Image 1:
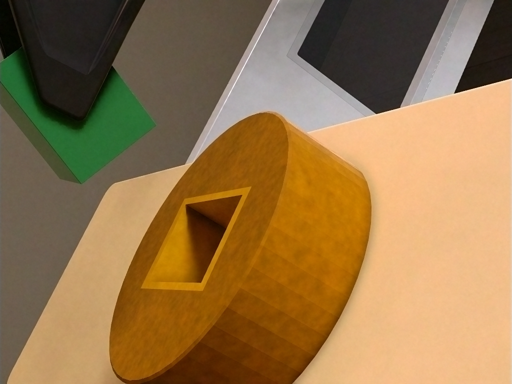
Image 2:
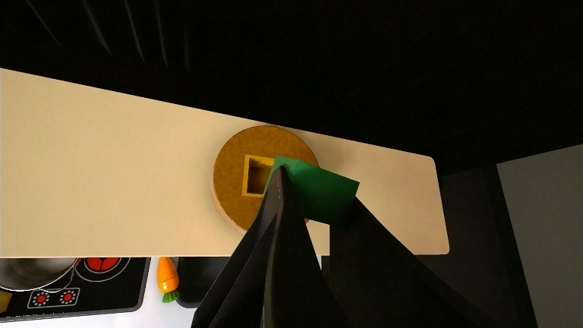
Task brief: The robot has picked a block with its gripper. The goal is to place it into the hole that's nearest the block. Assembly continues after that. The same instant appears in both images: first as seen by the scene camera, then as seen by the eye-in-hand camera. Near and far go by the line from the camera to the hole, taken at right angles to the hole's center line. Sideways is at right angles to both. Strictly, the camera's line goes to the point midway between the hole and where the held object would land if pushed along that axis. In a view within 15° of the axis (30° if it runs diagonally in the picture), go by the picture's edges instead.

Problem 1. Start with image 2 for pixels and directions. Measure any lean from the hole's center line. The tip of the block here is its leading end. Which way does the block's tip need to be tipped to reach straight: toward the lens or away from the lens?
Toward the lens, by 13.7°.
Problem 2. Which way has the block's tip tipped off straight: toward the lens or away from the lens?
Away from the lens, by 13.7°.
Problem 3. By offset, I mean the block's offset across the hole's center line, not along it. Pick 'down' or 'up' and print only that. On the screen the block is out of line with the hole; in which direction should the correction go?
up
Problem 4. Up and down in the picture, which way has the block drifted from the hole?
Down
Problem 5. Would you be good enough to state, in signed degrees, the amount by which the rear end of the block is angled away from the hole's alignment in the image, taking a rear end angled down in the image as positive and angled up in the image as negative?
+17.0°
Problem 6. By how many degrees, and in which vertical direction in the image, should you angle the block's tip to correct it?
17.0° down
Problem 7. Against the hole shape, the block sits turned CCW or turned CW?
CW
